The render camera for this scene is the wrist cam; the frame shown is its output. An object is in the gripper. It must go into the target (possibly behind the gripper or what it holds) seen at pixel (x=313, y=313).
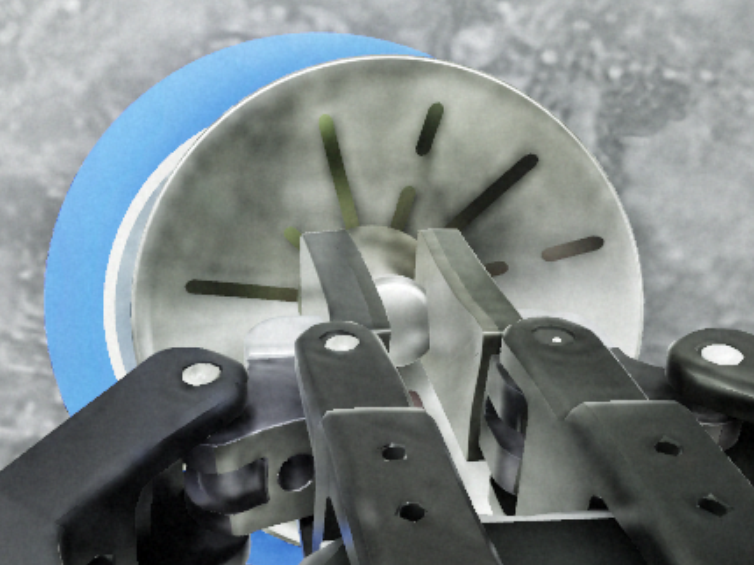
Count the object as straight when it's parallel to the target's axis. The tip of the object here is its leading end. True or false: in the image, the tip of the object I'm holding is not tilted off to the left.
False

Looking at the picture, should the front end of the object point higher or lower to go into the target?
higher

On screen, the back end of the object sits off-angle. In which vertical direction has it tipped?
Up

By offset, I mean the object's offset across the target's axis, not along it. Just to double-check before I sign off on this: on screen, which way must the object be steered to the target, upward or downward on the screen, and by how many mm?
Downward, 4 mm

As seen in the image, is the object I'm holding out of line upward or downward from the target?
upward

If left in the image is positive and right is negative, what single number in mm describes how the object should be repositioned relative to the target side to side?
+10 mm

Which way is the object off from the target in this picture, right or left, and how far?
Right, 10 mm

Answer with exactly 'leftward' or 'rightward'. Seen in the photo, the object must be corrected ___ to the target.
leftward
